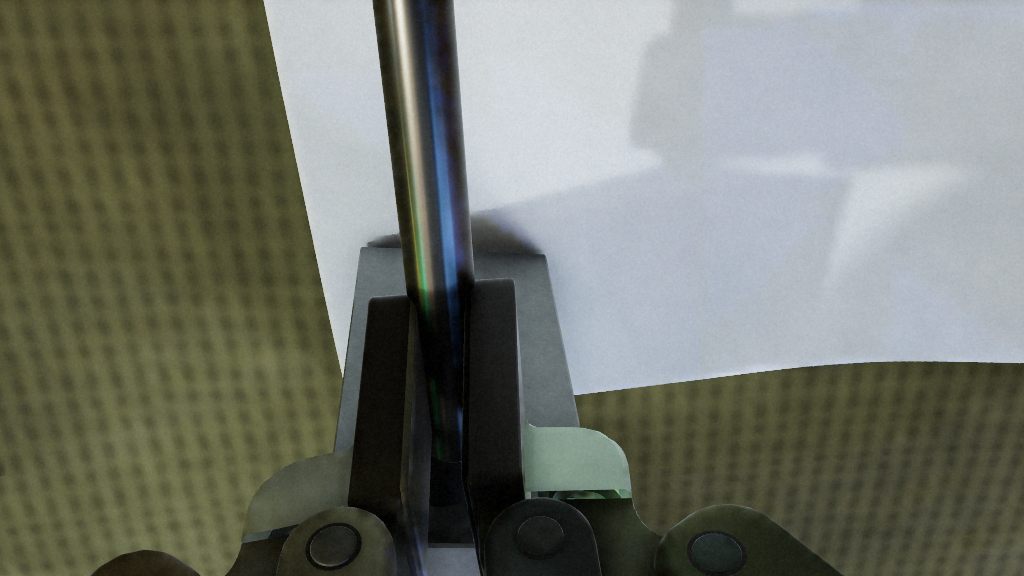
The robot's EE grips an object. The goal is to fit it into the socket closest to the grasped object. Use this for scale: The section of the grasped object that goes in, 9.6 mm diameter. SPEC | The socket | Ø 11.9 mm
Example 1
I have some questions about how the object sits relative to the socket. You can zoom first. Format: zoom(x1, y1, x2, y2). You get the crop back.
zoom(280, 270, 540, 530)
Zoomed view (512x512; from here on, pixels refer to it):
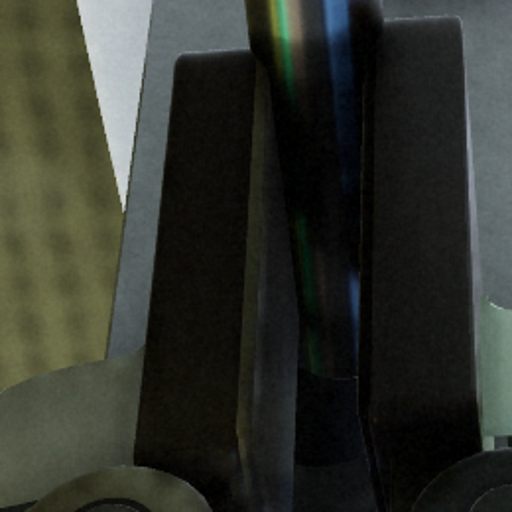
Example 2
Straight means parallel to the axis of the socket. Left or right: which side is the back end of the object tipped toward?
Left
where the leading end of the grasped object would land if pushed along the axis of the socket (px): (345, 372)
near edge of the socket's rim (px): (309, 466)
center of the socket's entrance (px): (314, 411)
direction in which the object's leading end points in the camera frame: [0.05, 0.86, 0.51]
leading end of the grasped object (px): (347, 345)
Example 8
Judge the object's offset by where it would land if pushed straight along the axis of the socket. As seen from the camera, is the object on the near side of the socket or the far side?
far
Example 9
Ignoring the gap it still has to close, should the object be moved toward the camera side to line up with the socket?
Yes
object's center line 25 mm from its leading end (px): (320, 73)
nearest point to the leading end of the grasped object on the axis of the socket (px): (315, 384)
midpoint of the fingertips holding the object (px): (329, 140)
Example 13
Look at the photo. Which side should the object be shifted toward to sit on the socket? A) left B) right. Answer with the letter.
A
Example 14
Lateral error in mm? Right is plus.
2.2 mm
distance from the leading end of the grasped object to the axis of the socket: 5.2 mm
